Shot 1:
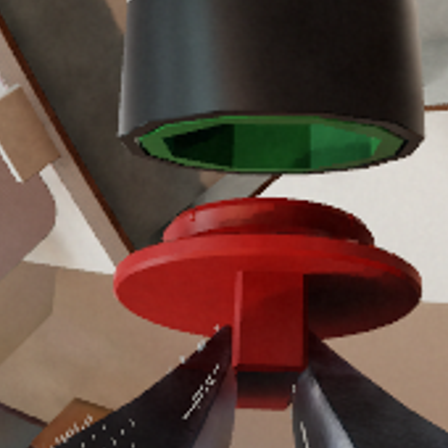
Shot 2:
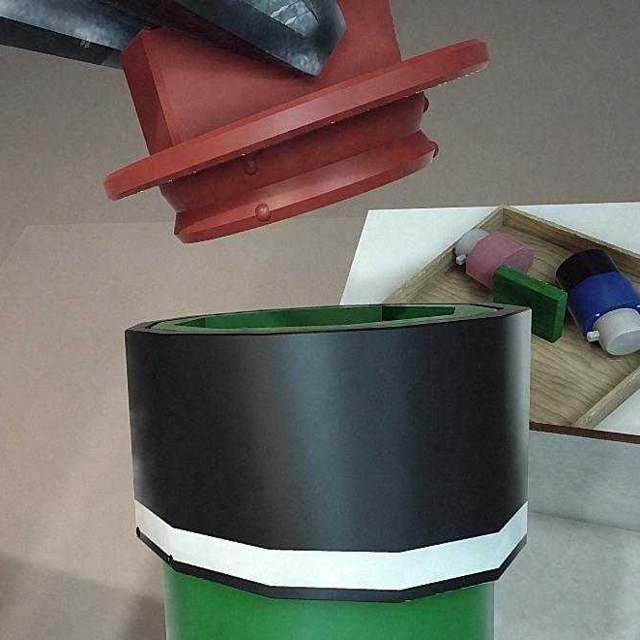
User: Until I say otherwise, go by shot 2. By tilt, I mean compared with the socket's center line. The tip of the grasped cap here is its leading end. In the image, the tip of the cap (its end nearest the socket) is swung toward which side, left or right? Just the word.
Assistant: right
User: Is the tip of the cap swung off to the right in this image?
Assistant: Yes.
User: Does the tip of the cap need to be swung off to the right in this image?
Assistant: No.
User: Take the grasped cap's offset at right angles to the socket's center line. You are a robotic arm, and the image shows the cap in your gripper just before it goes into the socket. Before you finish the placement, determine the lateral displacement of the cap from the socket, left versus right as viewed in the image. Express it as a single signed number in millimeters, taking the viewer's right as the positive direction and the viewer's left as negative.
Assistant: -1 mm
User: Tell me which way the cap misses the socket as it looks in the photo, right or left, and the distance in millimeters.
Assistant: Left, 1 millimeter
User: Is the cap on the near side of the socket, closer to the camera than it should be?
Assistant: Yes
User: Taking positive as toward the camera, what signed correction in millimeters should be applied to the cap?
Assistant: -1 mm
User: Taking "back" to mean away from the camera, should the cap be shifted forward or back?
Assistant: back
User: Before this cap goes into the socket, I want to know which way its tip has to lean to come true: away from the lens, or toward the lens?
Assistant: Toward the lens
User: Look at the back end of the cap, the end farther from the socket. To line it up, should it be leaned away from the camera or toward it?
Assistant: Away
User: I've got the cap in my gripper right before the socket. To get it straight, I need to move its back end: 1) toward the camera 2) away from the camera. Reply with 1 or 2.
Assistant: 2
